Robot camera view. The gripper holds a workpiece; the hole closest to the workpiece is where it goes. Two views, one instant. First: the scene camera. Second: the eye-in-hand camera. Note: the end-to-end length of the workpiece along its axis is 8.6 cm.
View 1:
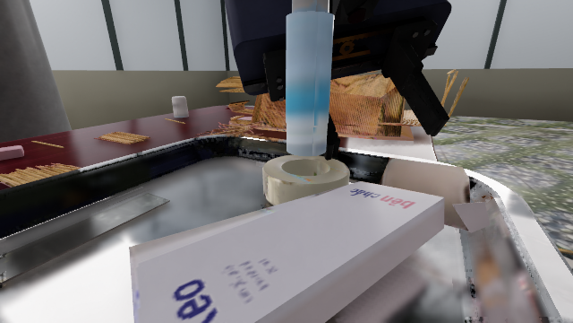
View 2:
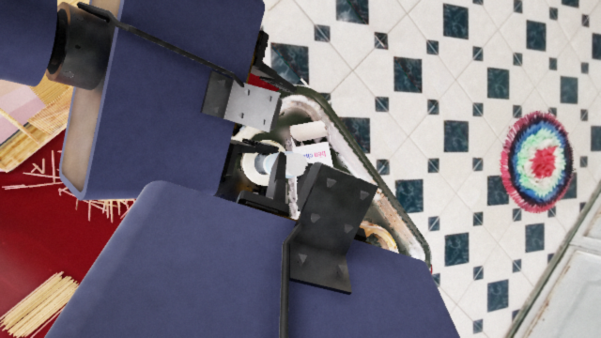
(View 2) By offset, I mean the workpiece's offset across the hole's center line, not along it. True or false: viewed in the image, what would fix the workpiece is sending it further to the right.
False
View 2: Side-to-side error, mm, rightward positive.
4.6 mm
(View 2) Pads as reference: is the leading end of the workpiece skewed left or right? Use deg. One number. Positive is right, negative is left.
0
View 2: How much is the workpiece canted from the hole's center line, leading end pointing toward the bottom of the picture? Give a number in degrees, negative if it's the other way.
0
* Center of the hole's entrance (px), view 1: (305, 167)
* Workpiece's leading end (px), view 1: (306, 150)
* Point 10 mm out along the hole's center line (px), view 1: (305, 150)
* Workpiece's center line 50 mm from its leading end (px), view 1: (309, 47)
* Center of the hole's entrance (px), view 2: (266, 162)
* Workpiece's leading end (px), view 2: (273, 164)
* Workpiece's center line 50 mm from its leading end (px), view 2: (284, 164)
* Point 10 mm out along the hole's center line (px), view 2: (268, 162)
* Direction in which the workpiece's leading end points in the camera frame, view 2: [-0.29, -0.01, 0.96]
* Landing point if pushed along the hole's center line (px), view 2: (271, 164)
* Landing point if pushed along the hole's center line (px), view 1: (305, 170)
